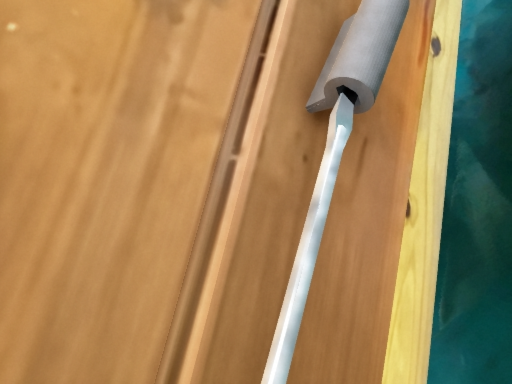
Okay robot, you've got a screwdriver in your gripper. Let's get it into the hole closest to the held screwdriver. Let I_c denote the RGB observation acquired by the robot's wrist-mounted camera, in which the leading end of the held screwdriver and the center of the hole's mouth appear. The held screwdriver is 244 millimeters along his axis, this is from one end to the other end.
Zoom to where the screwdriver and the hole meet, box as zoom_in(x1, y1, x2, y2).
zoom_in(310, 70, 410, 170)
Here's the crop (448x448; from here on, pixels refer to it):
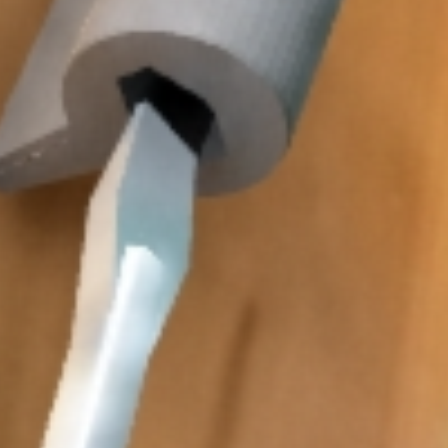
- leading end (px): (166, 131)
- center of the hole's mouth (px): (172, 117)
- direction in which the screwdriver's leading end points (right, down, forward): [0.29, -0.80, 0.53]
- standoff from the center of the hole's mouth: 2.1 mm
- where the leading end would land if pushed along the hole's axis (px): (173, 112)
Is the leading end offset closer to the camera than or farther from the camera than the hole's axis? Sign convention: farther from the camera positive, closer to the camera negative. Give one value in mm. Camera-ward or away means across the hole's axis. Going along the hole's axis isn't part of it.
-0.7
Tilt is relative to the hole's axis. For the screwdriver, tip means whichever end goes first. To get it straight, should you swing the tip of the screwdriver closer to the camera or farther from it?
closer
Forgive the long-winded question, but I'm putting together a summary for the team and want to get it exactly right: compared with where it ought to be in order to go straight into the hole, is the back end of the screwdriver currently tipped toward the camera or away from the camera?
Toward
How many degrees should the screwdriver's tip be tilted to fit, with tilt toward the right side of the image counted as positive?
5°
